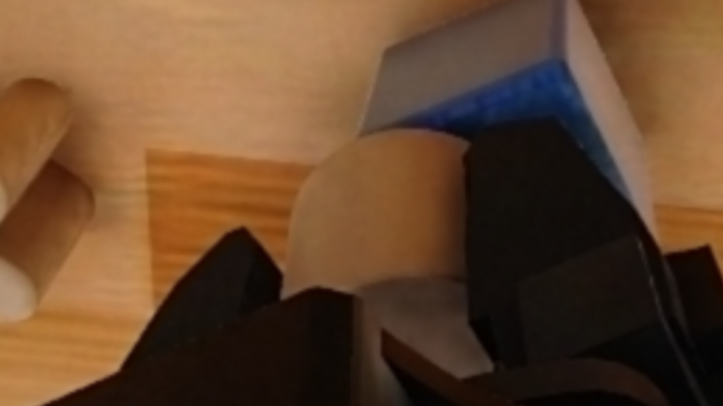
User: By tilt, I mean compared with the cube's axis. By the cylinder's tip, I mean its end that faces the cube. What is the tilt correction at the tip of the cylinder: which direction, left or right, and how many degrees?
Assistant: Right, 7°
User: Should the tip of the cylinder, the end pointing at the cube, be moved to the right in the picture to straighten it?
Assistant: Yes
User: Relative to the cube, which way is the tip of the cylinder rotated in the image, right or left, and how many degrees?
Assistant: Left, 7 degrees
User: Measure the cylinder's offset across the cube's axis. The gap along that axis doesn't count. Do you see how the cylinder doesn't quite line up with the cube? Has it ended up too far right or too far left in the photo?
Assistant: It's ended up too far left.
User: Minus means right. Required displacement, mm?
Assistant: -11.4 mm
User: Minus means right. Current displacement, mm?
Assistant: 11.4 mm
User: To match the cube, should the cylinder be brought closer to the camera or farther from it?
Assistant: Closer
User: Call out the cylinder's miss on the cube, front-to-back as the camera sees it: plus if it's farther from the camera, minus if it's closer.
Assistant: +3.9 mm
